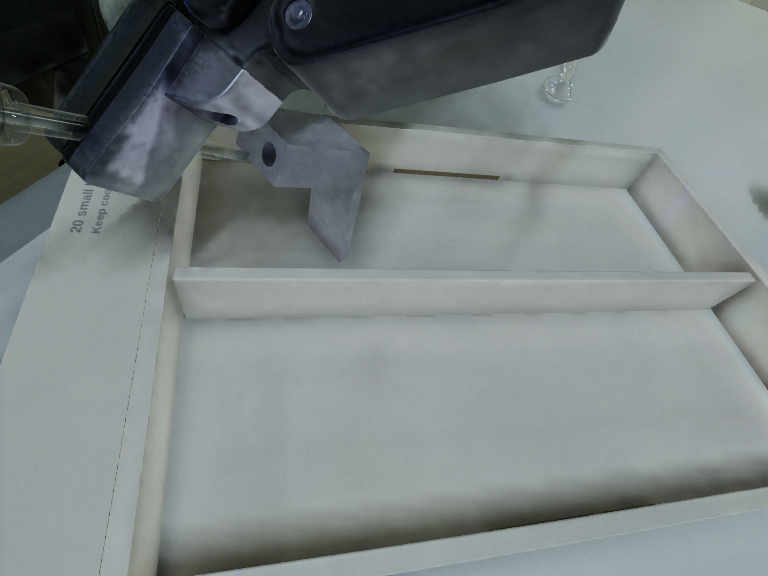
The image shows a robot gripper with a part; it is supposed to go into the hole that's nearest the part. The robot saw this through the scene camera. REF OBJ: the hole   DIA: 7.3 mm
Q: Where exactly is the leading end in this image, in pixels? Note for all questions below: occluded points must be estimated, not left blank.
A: (247, 156)

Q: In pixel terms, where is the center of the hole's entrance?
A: (268, 154)

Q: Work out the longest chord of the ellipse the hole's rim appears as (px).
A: 25 px

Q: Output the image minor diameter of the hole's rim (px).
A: 14 px

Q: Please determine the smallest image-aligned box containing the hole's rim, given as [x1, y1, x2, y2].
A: [262, 141, 275, 166]

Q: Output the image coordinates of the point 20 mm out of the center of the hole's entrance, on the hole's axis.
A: (205, 148)

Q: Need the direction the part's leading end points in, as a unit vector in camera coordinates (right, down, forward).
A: [0.36, -0.16, 0.92]

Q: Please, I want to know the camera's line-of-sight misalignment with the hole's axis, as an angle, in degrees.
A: 55.8 degrees

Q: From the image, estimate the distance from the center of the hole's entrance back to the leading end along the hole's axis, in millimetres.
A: 4.2 mm

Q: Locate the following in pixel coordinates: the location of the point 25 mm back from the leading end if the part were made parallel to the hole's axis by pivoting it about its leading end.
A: (163, 149)

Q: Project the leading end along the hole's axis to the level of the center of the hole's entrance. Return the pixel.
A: (259, 157)

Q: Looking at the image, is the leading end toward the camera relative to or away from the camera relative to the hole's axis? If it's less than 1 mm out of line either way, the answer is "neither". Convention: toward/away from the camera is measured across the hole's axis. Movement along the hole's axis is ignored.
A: away

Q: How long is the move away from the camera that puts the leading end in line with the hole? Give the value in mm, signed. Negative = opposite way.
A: -4.7

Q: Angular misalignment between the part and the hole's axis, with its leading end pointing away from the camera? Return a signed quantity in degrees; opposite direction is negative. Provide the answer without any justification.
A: +20.4

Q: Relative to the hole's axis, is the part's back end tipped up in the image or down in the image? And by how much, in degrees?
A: up, 3.1 degrees

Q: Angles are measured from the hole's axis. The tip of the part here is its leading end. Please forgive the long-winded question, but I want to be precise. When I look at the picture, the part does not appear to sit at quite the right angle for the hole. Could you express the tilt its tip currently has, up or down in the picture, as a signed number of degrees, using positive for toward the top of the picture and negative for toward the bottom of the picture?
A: -3.1°

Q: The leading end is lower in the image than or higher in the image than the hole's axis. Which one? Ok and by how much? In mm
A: lower, 1.1 mm

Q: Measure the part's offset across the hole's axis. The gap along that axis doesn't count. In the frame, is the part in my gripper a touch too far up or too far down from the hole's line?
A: down
